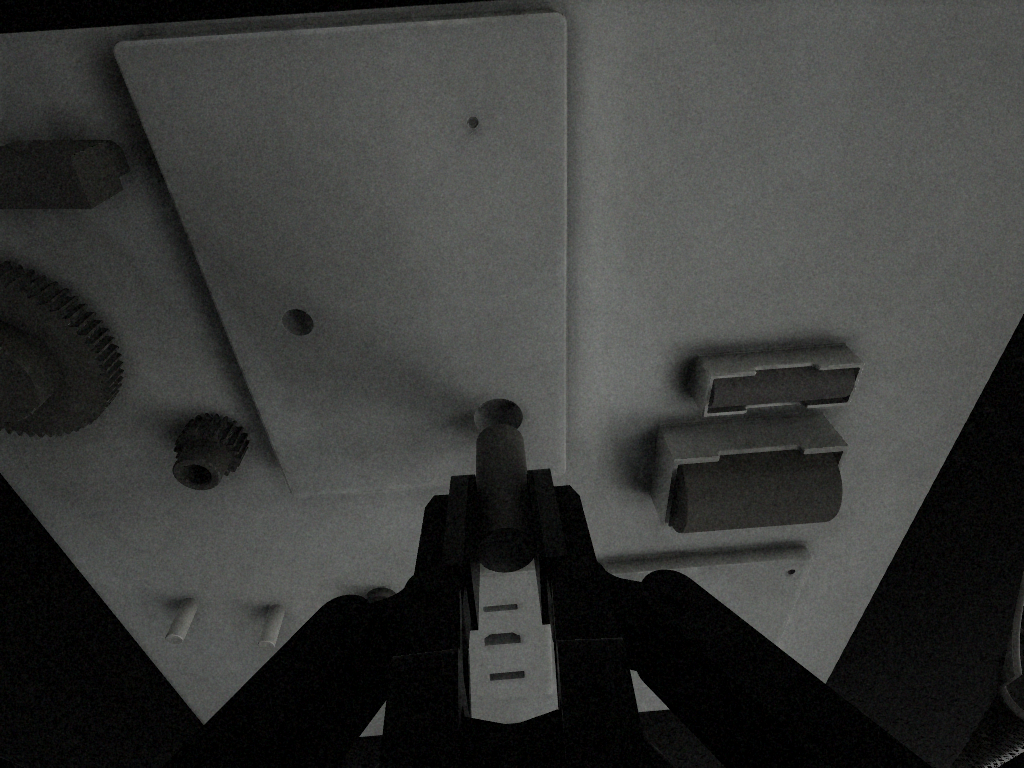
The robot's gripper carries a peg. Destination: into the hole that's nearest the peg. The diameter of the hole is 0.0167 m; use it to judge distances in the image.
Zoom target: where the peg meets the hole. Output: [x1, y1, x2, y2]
[380, 340, 620, 580]
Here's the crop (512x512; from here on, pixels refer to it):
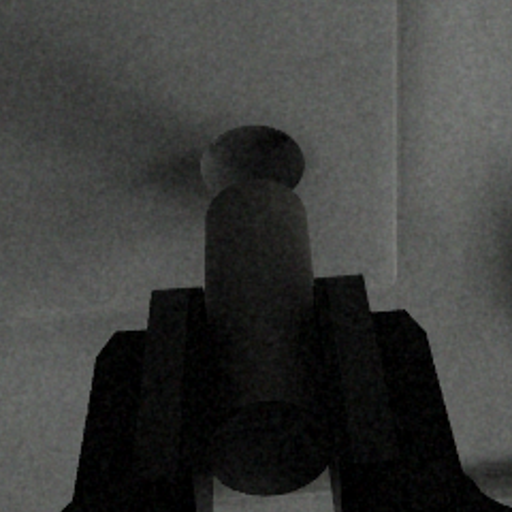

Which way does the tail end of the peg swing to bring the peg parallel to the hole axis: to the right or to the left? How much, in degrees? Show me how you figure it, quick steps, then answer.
Leading end at [256, 219]
30 mm back along its center line: [262, 347]
If it were straight, that would be at [265, 364]
The difference has a component of 1.7 px to the left
At about 7.28 px/mm, that's 1.7 / 7.28 = 0.2 mm
Its tail end leans asin(0.2 / 30) = 0° that way
So: 0°

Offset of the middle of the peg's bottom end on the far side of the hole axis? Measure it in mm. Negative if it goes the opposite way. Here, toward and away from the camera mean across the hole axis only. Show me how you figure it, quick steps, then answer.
Leading end at [256, 219], hole at [252, 166]
Gap along the axis ≈ 11.1 mm
Pushed straight in, it lands at [253, 175]
Its miss has a component of 8.5 px further from the camera
Scale that way ≈ 4.69 px/mm
Offset = 8.5 / 4.69 = 1.8 mm
So: 1.8

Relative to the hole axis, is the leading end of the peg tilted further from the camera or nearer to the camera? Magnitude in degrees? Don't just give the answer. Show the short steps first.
Leading end at [256, 219]
30 mm back along its center line: [262, 347]
If it were straight, that would be at [265, 364]
The difference has a component of 16.1 px nearer to the camera
At about 5.0 px/mm, that's 16.1 / 5.0 = 3.2 mm
Its tail end leans asin(3.2 / 30) = 6° that way, so its leading end points further from the camera
So: Further, 6°

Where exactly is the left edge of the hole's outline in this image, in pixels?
[201, 170]

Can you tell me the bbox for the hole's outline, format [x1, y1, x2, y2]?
[201, 126, 303, 205]

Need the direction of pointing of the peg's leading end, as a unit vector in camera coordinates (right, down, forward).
[-0.05, -0.49, 0.87]

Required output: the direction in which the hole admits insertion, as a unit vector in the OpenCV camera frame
[-0.06, -0.58, 0.81]

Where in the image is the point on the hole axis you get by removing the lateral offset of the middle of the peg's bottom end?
[255, 211]
